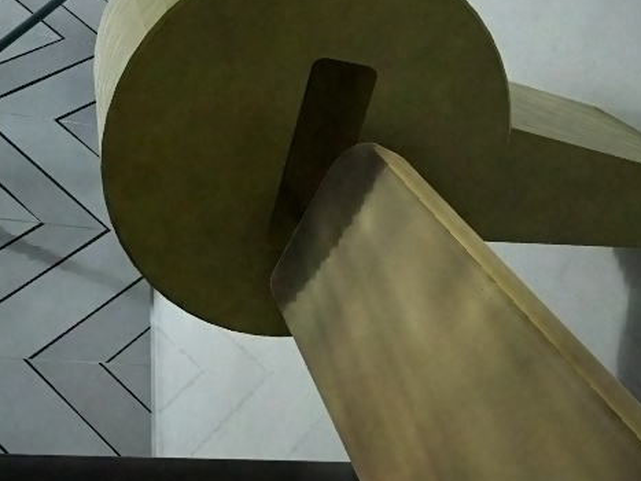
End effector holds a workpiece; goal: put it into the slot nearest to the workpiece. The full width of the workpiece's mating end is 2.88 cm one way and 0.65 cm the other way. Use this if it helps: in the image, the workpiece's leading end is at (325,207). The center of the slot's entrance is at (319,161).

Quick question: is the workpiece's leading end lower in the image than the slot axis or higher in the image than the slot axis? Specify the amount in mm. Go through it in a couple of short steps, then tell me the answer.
Leading end at (325,207), slot at (319,161)
Gap along the axis ≈ 4.2 mm
Pushed straight in, it lands at (317,195)
Its miss has a component of 34.2 px toward the bottom of the picture
Scale that way ≈ 5.66 px/mm
Offset = 34.2 / 5.66 = 6.0 mm
Final answer: Lower, 6.0 mm
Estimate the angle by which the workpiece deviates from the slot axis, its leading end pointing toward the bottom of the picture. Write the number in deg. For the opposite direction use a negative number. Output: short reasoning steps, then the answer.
Leading end at (325,207)
50 mm back along its center line: (454,411)
If it were straight, that would be at (464,427)
The difference has a component of 18.1 px toward the top of the picture
At about 7.88 px/mm, that's 18.1 / 7.88 = 2.3 mm
Its rear end leans asin(2.3 / 50) = 3° that way, so its leading end points toward the bottom of the picture
Final answer: 3
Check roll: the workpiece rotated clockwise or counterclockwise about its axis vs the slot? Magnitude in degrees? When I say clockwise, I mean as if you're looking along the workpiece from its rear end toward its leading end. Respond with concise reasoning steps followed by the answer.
Across its leading end, its midline runs from (293,259) to (357,152)
Matched to the slot, that would run from (309,264) to (341,147)
So it's rolled about 16° clockwise
Final answer: Clockwise, 16°
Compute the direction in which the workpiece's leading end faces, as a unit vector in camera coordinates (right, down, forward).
[-0.22, -0.35, 0.91]
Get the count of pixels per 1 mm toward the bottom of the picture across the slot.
5.8
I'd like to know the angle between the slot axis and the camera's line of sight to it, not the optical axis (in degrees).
29°
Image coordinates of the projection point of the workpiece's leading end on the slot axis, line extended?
(327,171)
